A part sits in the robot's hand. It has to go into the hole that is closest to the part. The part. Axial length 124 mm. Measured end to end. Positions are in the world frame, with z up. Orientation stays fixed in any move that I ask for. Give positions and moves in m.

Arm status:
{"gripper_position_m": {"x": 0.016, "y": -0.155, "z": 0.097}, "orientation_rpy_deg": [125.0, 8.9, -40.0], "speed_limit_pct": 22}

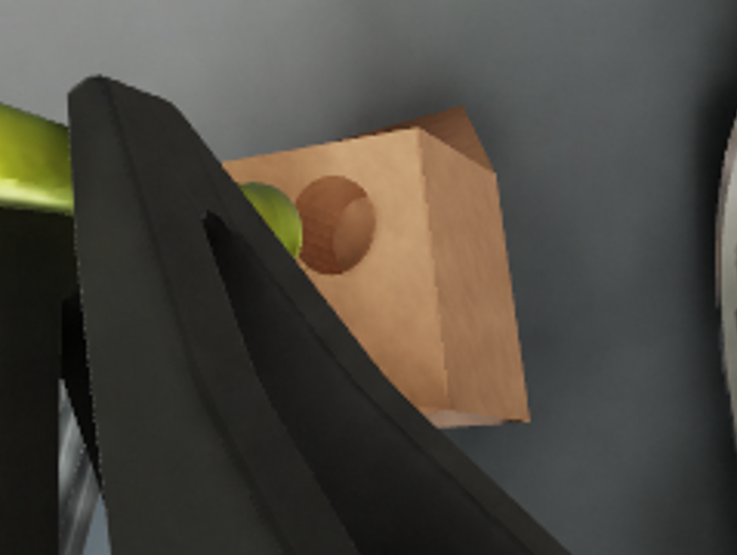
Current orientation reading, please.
[125.0, 8.9, -40.0]
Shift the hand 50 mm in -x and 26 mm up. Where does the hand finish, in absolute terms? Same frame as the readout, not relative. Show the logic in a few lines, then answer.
Now at {"x": 0.016, "y": -0.155, "z": 0.097}
Move by {"x": -0.050, "y": 0.000, "z": 0.026}
x: 0.016 - 0.050 = -0.034
y: -0.155 + 0.000 = -0.155
z: 0.097 + 0.026 = 0.123
=> {"x": -0.034, "y": -0.155, "z": 0.123}
